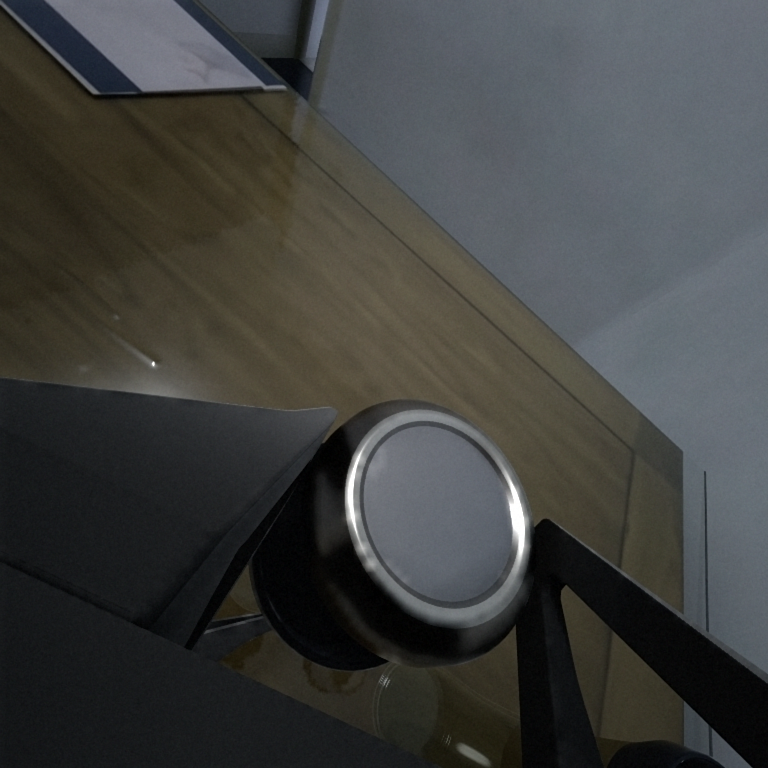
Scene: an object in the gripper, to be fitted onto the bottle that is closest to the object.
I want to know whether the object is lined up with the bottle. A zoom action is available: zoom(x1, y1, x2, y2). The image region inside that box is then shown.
zoom(90, 240, 550, 700)
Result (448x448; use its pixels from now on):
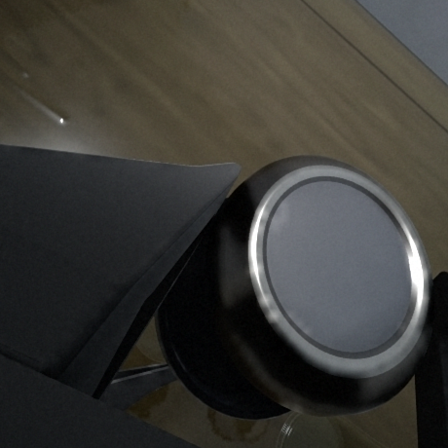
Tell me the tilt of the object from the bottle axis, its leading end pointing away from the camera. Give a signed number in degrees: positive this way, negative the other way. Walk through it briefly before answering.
Leading end at [321, 266]
10 mm back along its center line: [339, 257]
If it were straight, that would be at [341, 260]
The difference has a component of 0.7 px toward the camera
At about 3.27 px/mm, that's 0.7 / 3.27 = 0.2 mm
Its back end leans asin(0.2 / 10) = 1° that way, so its leading end points away from the camera
=> 1
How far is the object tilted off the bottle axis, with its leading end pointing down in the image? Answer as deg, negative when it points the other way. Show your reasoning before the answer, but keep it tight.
Leading end at [321, 266]
10 mm back along its center line: [339, 257]
If it were straight, that would be at [341, 260]
The difference has a component of 2.9 px up in the image
At about 4.24 px/mm, that's 2.9 / 4.24 = 0.7 mm
Its back end leans asin(0.7 / 10) = 4° that way, so its leading end points down in the image
=> 4
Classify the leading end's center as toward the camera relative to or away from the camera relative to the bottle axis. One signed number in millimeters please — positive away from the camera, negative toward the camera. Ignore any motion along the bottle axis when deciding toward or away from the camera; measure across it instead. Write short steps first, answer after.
Leading end at [321, 266], bottle at [266, 289]
Gap along the axis ≈ 13.9 mm
Pushed straight on, it lands at [299, 273]
Its miss has a component of 35.6 px away from the camera
Scale that way ≈ 3.05 px/mm
Offset = 35.6 / 3.05 = 11.7 mm
=> 11.7
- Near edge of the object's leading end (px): [206, 300]
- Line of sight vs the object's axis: 30°
